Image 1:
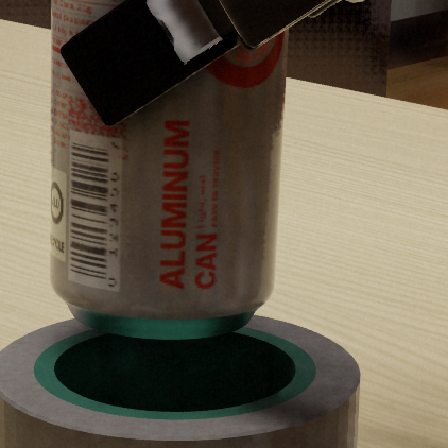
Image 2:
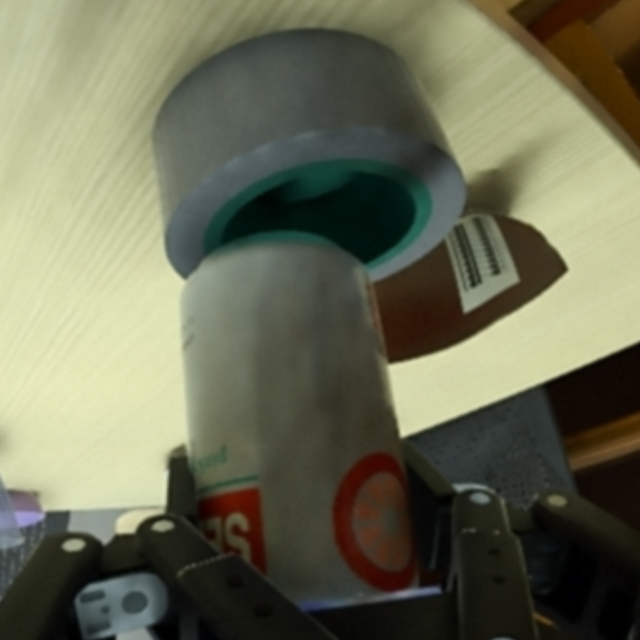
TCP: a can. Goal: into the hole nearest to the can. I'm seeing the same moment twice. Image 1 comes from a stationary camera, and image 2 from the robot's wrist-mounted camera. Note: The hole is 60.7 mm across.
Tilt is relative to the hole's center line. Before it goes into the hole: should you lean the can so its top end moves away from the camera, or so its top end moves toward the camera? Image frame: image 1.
toward

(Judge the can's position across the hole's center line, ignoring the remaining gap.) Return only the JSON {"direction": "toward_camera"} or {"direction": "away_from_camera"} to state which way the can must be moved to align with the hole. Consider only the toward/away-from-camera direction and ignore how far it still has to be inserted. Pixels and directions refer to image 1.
{"direction": "toward_camera"}

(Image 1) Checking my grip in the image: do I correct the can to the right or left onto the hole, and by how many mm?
Right, 3.6 mm

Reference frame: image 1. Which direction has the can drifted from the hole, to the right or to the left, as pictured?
It has drifted to the left.

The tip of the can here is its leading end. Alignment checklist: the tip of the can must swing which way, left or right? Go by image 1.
right

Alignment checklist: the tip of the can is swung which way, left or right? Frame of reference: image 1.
left
